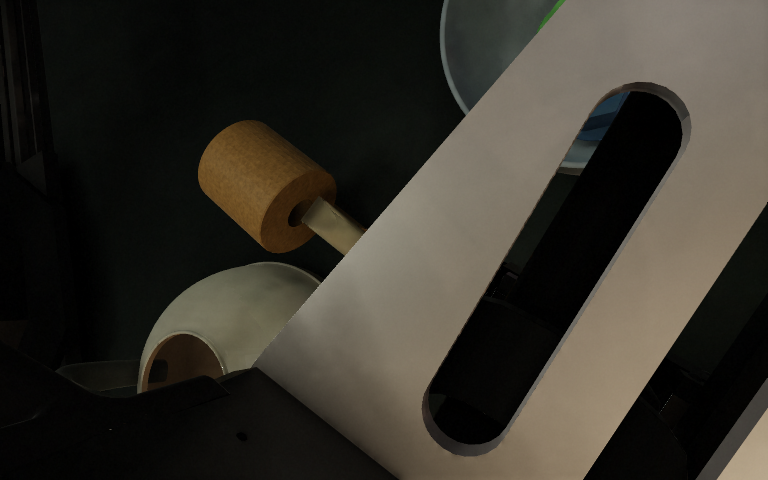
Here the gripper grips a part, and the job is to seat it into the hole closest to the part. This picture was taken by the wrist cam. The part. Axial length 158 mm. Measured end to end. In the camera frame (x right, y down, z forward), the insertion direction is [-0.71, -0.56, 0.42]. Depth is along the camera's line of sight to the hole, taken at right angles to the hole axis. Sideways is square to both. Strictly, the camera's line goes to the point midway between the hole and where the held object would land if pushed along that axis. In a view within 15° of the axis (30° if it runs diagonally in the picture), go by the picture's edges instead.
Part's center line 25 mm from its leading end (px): (344, 235)
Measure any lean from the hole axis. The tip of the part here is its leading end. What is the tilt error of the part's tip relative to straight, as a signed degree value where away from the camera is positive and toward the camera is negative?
+14°
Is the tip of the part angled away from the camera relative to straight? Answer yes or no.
yes
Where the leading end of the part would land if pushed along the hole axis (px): (309, 207)
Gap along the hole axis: 1.1 mm
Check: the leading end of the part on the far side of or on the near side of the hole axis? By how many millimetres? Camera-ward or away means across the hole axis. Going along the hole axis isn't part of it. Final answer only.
Far side, 2.4 mm
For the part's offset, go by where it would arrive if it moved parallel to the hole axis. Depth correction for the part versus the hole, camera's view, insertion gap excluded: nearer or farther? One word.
nearer
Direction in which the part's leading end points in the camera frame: [-0.62, -0.46, 0.63]
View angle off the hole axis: 56°
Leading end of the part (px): (311, 209)
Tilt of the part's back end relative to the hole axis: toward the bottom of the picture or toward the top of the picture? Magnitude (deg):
Up, 1°
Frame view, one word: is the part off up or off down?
up
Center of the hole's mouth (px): (300, 213)
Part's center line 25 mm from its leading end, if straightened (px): (351, 241)
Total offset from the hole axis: 4.9 mm
